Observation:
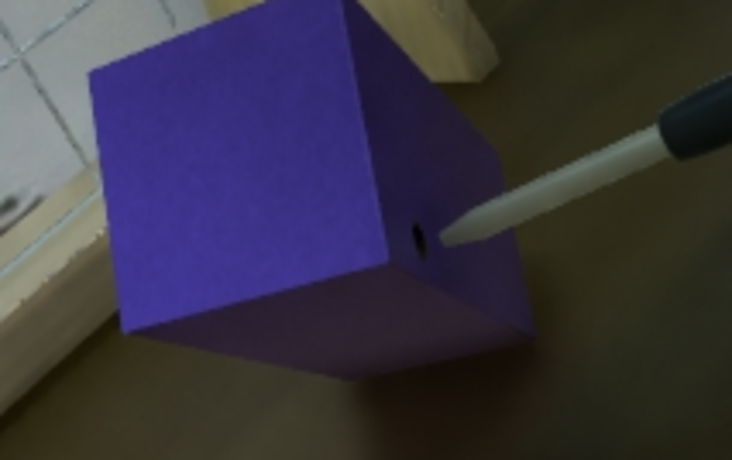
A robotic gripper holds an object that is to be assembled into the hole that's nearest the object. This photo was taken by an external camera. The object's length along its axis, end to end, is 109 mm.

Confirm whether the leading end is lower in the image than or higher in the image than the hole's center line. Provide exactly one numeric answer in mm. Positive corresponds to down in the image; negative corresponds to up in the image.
+0.7
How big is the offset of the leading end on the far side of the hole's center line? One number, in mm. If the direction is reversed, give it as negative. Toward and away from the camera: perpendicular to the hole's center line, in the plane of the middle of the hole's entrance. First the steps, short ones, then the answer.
Leading end at (443, 239), hole at (419, 241)
Gap along the axis ≈ 1.7 mm
Pushed straight in, it lands at (432, 242)
Its miss has a component of 11.6 px farther from the camera
Scale that way ≈ 1.63 px/mm
Offset = 11.6 / 1.63 = 7.1 mm
=> +7.1
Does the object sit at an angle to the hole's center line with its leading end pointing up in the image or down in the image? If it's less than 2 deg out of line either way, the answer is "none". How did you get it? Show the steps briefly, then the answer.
Leading end at (443, 239)
30 mm back along its center line: (635, 152)
If it were straight, that would be at (647, 184)
The difference has a component of 33.8 px up in the image
At about 7.12 px/mm, that's 33.8 / 7.12 = 4.7 mm
Its tail end leans asin(4.7 / 30) = 9° that way, so its leading end points down in the image
=> down
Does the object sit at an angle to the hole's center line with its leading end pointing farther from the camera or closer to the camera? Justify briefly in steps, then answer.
If it were straight, the object would be seen about 77° from end-on
It's seen about 72° from end-on
Its tail end leans 77 - 72 = 5° closer to the camera, so its leading end points farther from the camera
=> farther
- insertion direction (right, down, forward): [-0.87, 0.22, 0.44]
